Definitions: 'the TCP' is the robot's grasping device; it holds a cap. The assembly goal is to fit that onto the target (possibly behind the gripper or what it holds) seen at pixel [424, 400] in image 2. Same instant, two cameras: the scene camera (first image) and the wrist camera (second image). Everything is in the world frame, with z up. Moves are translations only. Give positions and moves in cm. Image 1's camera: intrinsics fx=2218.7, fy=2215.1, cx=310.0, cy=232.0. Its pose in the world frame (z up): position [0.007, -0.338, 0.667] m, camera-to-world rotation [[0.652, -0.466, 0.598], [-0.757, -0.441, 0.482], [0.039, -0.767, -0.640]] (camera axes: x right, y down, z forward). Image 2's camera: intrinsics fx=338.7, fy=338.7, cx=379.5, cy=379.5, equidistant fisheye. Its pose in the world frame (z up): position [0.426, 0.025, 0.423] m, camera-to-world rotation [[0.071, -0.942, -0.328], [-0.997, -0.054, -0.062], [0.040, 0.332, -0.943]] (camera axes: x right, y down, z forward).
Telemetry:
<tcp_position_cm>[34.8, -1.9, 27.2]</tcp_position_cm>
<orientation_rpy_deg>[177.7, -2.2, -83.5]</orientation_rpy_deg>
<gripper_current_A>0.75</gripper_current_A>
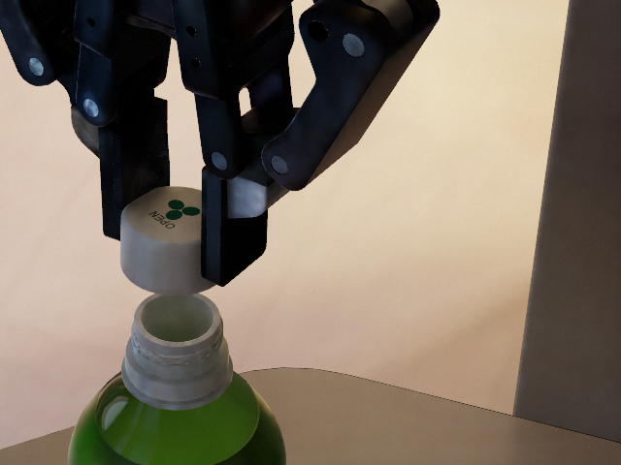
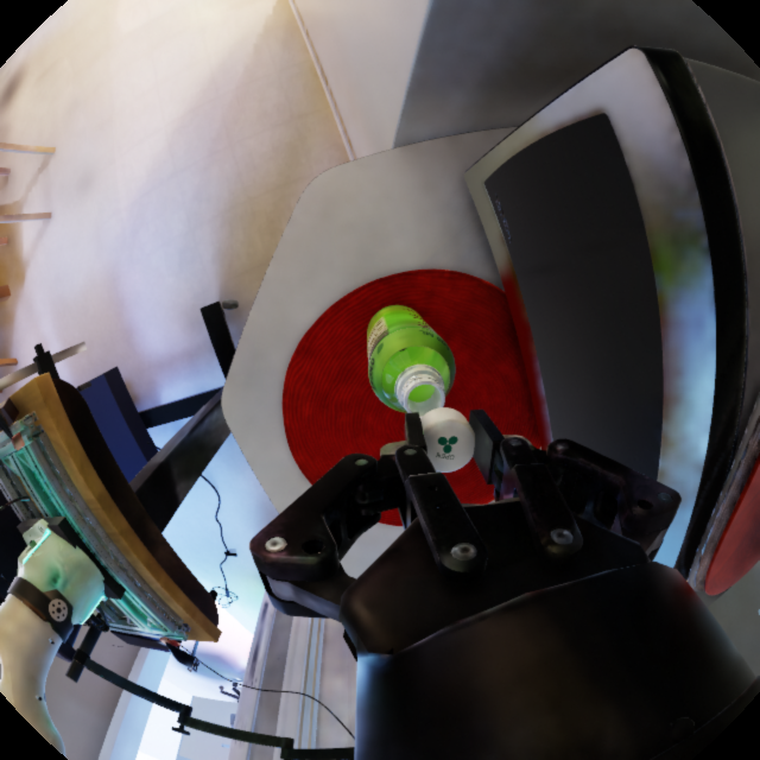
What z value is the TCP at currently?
27.2 cm

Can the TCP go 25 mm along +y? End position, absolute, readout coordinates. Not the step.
[34.8, 0.6, 27.2]
